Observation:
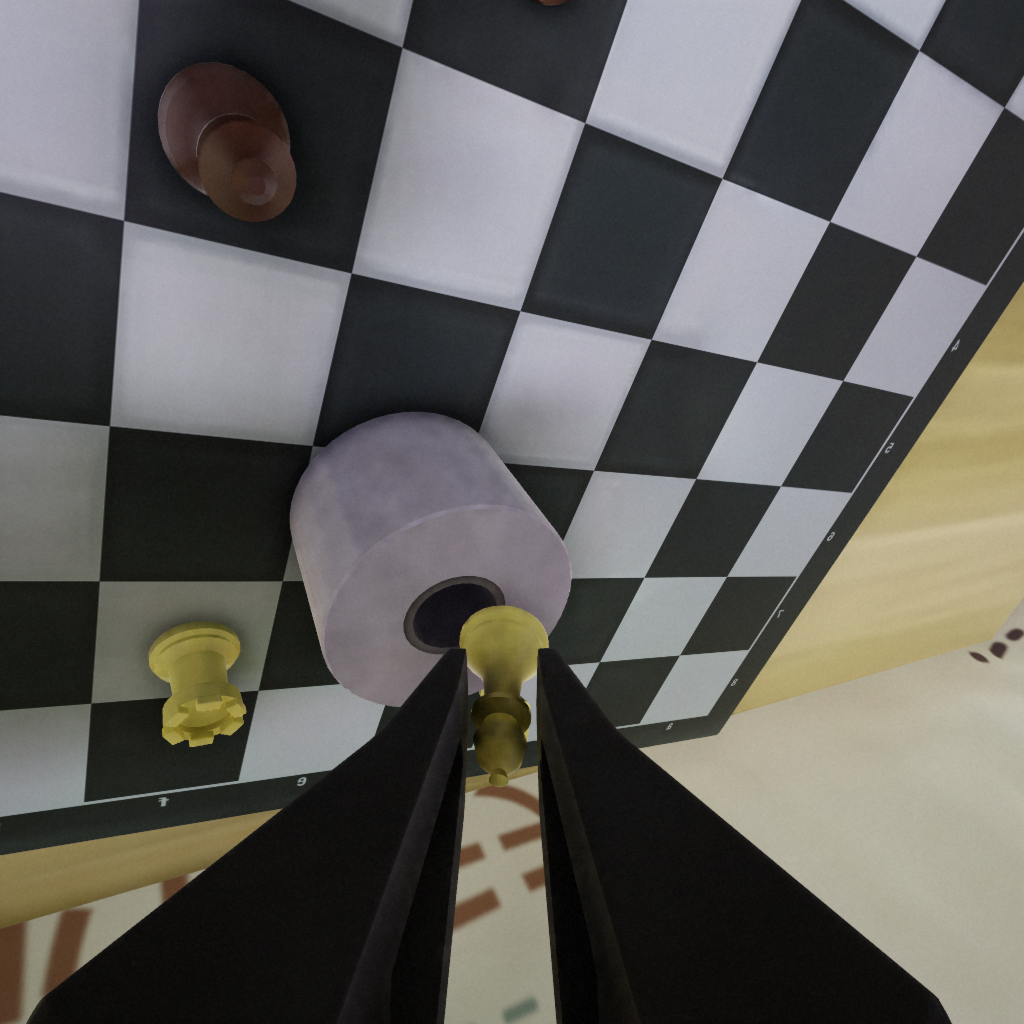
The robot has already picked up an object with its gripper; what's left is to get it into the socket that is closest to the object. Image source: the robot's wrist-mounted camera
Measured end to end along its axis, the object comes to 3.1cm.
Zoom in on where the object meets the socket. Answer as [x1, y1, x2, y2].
[230, 480, 630, 880]
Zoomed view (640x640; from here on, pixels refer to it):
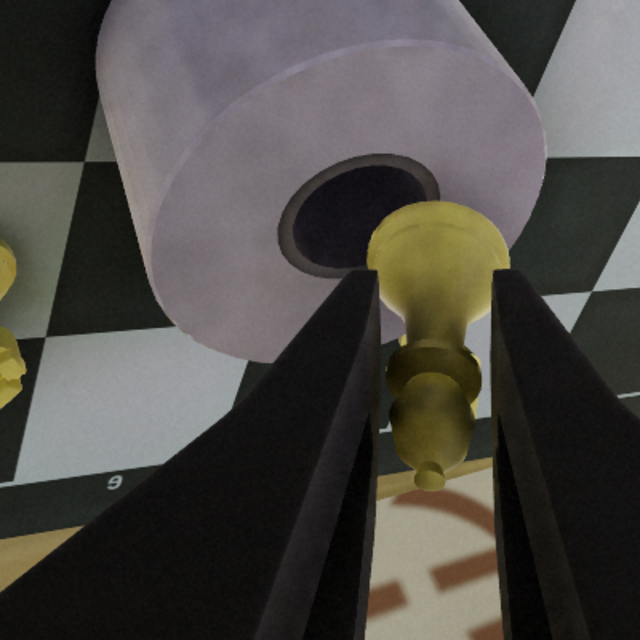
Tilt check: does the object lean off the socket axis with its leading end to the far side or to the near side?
Far side
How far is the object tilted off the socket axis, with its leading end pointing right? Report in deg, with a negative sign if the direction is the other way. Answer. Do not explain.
19.3
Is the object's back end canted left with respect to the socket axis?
Yes
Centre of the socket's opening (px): (361, 218)
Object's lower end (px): (438, 254)
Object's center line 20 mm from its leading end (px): (438, 383)
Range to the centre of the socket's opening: 13.4 cm
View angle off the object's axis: 40.6 degrees
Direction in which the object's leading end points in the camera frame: [-0.01, -0.50, 0.87]
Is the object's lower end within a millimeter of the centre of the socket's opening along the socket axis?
No
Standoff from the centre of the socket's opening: 9.5 mm
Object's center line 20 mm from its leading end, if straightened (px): (512, 386)
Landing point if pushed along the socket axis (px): (409, 201)
